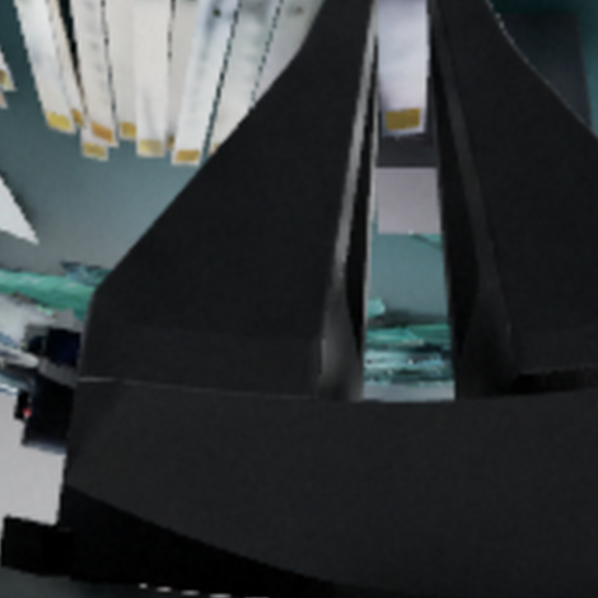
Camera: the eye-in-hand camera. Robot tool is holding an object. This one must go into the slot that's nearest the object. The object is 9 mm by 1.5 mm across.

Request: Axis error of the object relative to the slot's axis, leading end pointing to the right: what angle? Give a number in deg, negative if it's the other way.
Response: -0.2
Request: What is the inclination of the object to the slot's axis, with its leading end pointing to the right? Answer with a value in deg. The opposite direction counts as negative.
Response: -0.2
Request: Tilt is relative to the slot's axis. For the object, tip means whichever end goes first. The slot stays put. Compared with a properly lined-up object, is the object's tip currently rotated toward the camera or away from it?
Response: The tip is rotated 3.4° away from the camera.
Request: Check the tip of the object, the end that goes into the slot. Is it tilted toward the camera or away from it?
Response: Away from it
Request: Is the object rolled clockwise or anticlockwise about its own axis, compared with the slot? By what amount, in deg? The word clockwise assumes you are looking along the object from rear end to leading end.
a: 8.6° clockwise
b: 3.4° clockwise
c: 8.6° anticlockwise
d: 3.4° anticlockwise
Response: c
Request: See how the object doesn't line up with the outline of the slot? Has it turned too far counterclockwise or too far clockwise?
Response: counterclockwise
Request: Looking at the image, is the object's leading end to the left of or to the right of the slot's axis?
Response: left
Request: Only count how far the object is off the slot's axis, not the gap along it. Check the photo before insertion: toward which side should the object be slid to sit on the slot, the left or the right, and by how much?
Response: The right, 3.8 mm
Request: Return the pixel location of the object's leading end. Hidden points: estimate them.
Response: [402, 132]
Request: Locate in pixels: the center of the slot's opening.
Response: [420, 140]
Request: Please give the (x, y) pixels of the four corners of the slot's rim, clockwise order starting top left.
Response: [397, 135], [442, 135], [442, 145], [397, 145]
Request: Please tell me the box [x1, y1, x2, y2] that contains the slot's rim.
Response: [397, 135, 442, 145]
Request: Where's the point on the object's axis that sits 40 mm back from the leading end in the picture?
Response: [403, 40]
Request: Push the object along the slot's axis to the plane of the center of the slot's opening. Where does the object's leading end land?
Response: [402, 140]
